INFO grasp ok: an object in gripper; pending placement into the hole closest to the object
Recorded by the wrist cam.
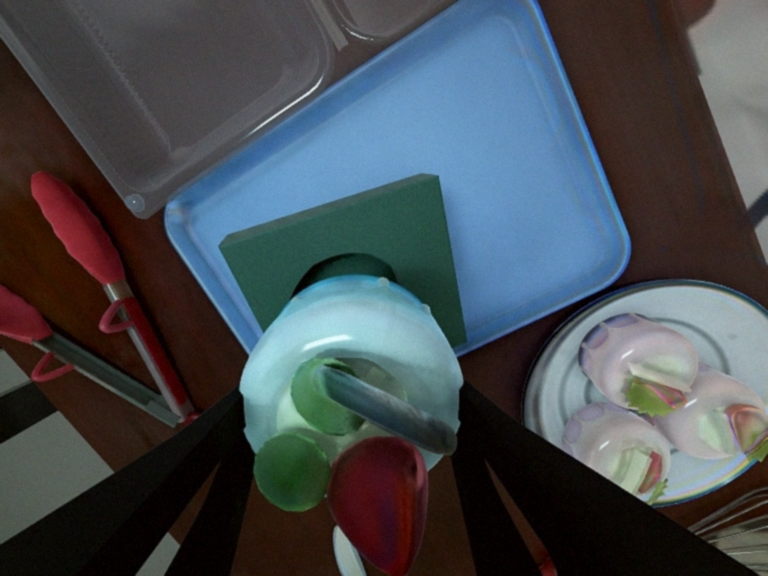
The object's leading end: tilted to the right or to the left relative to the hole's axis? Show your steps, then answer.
Leading end at (356, 356)
50 mm back along its center line: (351, 464)
If it were straight, that would be at (394, 471)
The difference has a component of 37.0 px to the left
At about 4.23 px/mm, that's 37.0 / 4.23 = 8.7 mm
Its back end leans asin(8.7 / 50) = 10° that way, so its leading end points to the right
Final answer: Right

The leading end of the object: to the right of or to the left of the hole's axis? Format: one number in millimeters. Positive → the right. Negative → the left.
-5.2

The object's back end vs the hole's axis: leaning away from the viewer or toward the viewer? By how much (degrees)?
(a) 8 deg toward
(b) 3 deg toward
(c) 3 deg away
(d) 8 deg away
a

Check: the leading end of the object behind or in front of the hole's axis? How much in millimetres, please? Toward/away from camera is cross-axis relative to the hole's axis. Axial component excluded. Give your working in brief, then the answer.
Leading end at (356, 356), hole at (351, 310)
Gap along the axis ≈ 60.3 mm
Pushed straight in, it lands at (336, 295)
Its miss has a component of 19.2 px toward the viewer
Scale that way ≈ 1.58 px/mm
Offset = 19.2 / 1.58 = 12.2 mm
Final answer: In front, 12.2 mm
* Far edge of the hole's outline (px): (367, 356)
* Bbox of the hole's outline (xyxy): [289, 253, 408, 360]
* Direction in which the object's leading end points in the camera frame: [-0.06, -0.31, 0.95]
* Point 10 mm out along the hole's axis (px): (354, 318)
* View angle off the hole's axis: 28 deg
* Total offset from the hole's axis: 13.2 mm
